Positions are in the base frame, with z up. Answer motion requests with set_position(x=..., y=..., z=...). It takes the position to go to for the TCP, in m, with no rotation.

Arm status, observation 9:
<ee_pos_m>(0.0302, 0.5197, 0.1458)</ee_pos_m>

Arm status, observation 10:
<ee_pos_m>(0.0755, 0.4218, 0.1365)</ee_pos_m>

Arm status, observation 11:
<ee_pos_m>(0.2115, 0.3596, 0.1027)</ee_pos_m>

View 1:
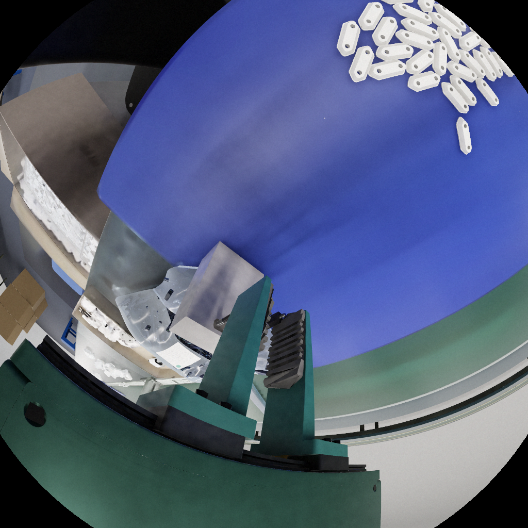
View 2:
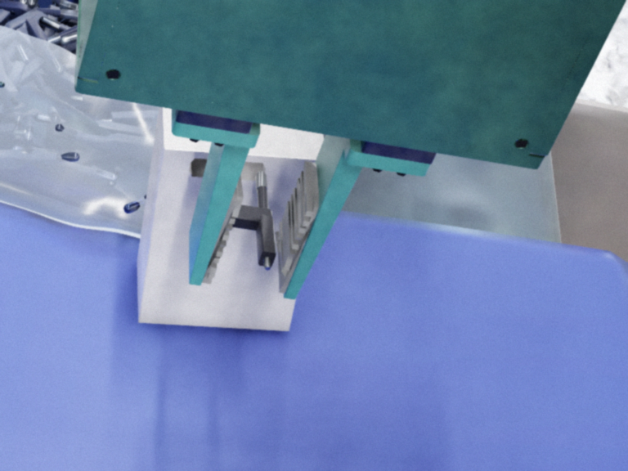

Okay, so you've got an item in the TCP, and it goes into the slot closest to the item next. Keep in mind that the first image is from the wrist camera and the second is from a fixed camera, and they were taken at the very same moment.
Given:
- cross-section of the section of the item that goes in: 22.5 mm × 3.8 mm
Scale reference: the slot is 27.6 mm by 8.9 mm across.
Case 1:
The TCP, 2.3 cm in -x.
set_position(x=0.1885, y=0.3596, z=0.1027)

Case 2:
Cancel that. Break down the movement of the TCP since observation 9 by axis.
(0.1813, -0.1601, -0.0431)

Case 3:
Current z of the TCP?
0.1027 m
